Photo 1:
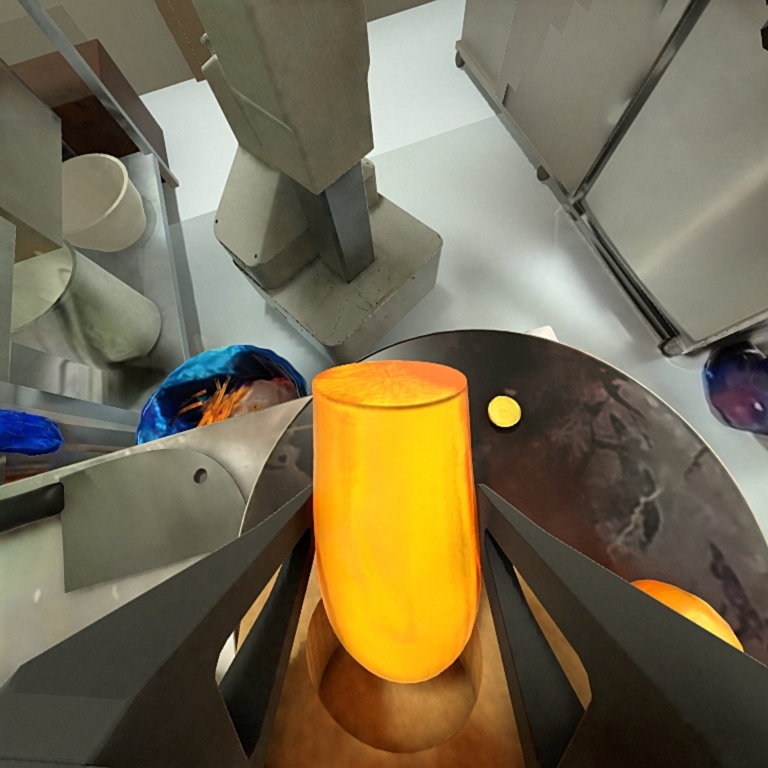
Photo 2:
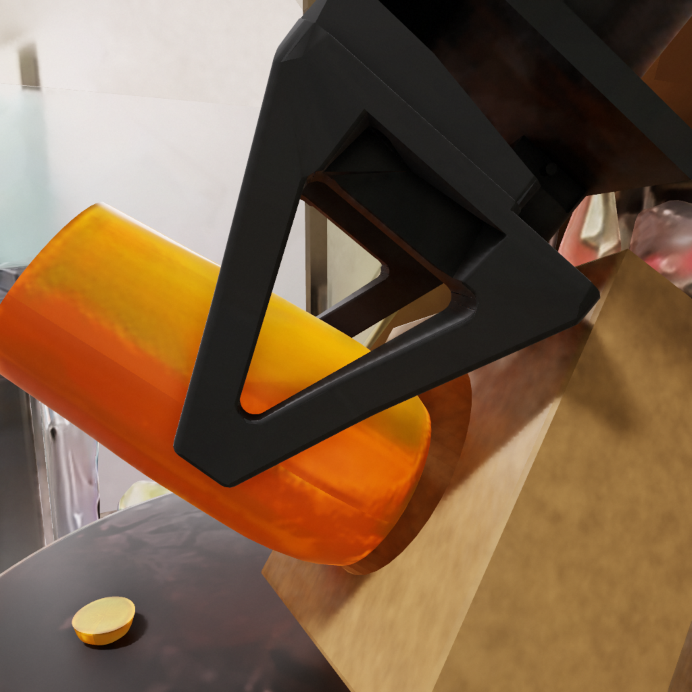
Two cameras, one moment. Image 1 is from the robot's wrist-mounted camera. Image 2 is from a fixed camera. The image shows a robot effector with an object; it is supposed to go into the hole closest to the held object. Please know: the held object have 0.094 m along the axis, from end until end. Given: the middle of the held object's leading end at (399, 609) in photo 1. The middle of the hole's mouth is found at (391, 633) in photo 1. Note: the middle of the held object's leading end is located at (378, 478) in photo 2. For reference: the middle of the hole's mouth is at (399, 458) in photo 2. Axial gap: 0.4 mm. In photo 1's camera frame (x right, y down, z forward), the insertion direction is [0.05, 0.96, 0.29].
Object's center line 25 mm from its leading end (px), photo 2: (299, 430)

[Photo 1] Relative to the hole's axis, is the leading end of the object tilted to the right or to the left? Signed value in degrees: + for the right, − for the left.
0
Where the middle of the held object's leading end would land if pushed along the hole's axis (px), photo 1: (399, 610)
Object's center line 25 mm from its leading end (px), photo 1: (396, 559)

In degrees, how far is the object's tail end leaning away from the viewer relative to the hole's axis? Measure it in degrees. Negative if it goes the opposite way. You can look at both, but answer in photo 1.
-1
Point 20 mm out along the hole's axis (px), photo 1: (389, 591)

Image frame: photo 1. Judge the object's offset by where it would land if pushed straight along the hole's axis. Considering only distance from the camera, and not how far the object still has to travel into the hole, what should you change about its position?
Move it closer to the camera
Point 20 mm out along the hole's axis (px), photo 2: (335, 420)
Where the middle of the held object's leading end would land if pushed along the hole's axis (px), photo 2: (379, 479)
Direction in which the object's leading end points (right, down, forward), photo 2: [0.81, 0.54, 0.23]
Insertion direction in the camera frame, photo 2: [0.82, 0.53, 0.22]

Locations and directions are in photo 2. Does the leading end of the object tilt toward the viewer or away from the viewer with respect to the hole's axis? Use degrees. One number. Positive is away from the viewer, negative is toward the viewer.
0
